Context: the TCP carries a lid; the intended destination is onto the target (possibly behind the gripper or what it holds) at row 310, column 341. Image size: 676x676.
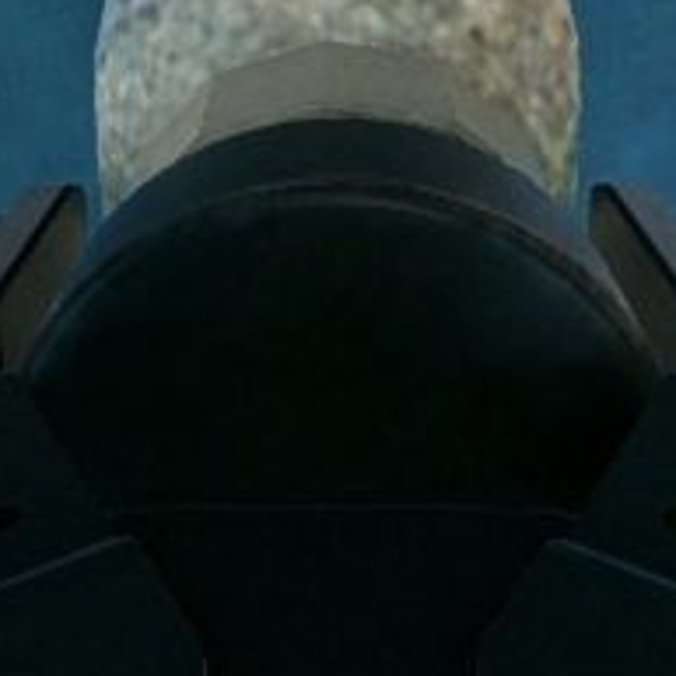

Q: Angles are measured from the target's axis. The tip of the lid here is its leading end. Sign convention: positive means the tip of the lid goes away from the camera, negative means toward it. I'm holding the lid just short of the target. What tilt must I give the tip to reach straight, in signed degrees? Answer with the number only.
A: -8

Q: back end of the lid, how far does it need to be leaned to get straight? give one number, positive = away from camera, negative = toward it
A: +8°

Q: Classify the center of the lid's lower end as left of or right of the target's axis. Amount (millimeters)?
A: left, 0.5 mm

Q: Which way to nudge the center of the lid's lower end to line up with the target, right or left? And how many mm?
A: right, 0.5 mm
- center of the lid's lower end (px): (338, 391)
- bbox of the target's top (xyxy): [106, 100, 576, 488]
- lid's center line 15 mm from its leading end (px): (339, 476)
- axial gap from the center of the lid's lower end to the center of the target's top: 14.3 mm
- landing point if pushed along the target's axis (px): (337, 313)
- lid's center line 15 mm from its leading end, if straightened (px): (340, 494)
